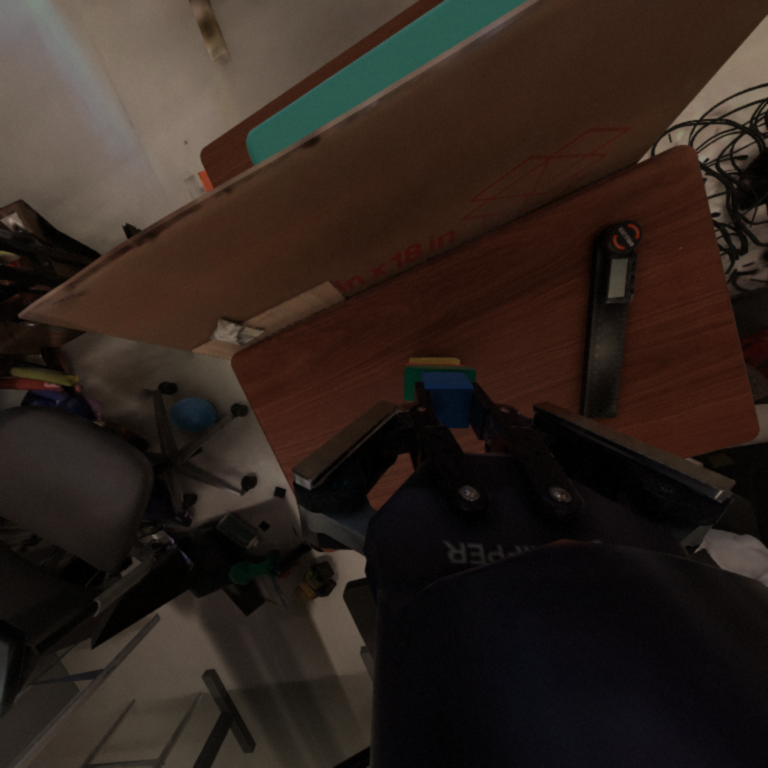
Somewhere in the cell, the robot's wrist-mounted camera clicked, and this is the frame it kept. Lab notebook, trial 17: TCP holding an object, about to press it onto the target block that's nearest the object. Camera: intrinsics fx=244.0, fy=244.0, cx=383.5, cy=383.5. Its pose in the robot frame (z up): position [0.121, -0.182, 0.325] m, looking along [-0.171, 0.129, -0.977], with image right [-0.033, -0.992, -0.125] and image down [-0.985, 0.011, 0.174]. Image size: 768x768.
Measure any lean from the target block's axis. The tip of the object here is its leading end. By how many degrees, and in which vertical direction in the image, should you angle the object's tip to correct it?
14° down
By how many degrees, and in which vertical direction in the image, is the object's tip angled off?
14° up
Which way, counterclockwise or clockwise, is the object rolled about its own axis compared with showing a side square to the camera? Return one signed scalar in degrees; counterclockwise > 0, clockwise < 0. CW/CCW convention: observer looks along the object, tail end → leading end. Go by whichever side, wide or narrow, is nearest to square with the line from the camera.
-23
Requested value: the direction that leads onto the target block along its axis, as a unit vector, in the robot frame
[0.00, 0.00, -1.00]
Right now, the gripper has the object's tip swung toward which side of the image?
Left
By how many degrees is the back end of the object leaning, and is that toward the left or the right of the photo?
4°, toward the right.
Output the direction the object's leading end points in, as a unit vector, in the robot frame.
[0.24, 0.07, -0.97]
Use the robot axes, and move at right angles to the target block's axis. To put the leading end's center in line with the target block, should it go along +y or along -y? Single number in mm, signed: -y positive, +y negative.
1.3
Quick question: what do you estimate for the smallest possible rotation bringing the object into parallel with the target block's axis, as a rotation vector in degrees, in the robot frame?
[-4, 14, 0]
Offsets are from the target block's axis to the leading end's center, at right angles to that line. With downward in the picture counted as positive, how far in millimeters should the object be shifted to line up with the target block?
+1.6 mm
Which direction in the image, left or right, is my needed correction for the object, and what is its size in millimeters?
Right, 1.4 mm
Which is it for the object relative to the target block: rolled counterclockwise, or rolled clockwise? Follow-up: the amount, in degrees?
0 deg
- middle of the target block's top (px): (439, 385)
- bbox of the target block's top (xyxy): [403, 367, 476, 403]
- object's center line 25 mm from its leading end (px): (447, 406)
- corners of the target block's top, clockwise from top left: (404, 367), (476, 369), (474, 403), (403, 400)
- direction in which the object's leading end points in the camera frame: [0.05, -0.40, 0.91]
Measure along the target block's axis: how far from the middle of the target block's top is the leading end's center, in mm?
Hard to tell when looking along the axis: about 24 to 46 mm. A look from the side would settle it.
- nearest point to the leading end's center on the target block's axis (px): (442, 392)
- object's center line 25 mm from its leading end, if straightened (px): (444, 397)
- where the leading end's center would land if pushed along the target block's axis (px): (437, 383)
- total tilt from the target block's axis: 14 deg
